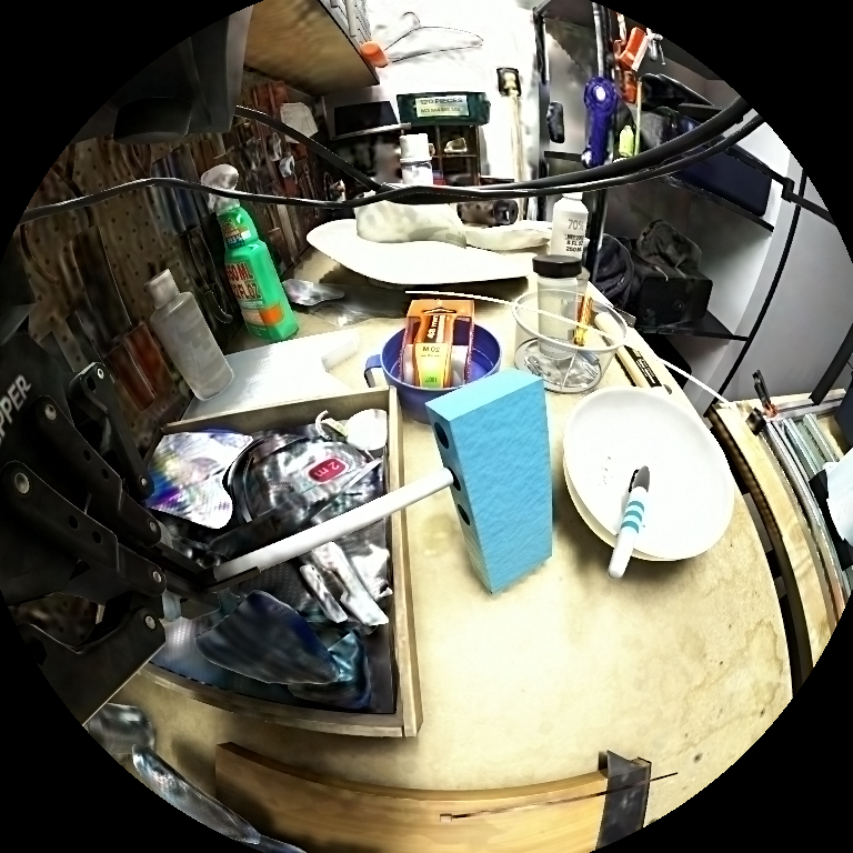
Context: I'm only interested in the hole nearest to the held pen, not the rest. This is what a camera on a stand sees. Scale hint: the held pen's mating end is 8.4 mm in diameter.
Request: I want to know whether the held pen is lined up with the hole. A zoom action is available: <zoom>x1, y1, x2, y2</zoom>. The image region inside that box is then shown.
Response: <zoom>360, 380, 480, 500</zoom>
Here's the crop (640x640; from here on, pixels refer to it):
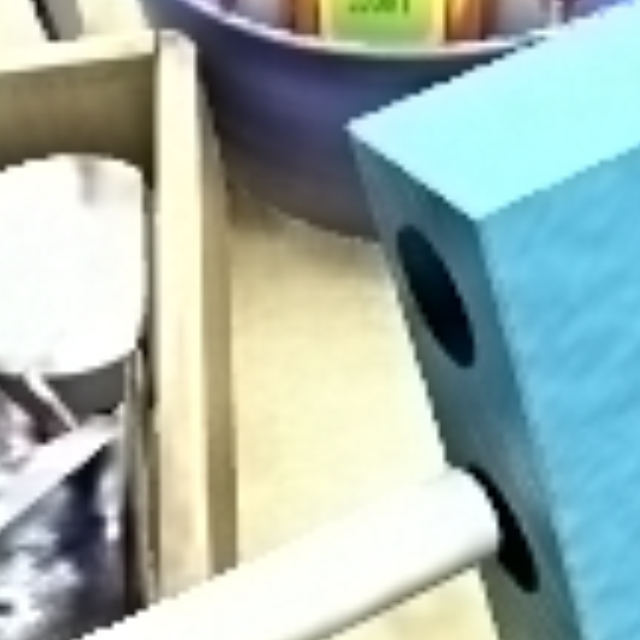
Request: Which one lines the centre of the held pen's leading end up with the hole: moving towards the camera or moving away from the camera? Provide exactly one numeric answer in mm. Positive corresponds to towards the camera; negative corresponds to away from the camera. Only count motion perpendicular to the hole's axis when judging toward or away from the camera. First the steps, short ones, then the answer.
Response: Leading end at [475, 511], hole at [500, 529]
Gap along the axis ≈ 1.9 mm
Pushed straight in, it lands at [495, 501]
Its miss has a component of 7.8 px towards the camera
Scale that way ≈ 2.94 px/mm
Offset = 7.8 / 2.94 = 2.7 mm
So: -2.7
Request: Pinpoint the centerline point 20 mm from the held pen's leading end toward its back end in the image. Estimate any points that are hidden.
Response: [266, 611]
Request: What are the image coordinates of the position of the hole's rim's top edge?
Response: [467, 463]
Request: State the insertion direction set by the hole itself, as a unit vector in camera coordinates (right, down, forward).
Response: [0.88, -0.40, 0.24]
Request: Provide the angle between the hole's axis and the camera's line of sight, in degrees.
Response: 76 deg
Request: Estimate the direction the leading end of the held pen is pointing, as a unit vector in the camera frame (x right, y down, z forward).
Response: [0.86, -0.36, 0.35]
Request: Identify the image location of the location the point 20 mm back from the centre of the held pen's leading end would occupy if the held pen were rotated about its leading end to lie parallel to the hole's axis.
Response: [263, 615]
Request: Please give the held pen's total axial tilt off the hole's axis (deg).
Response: 7 deg
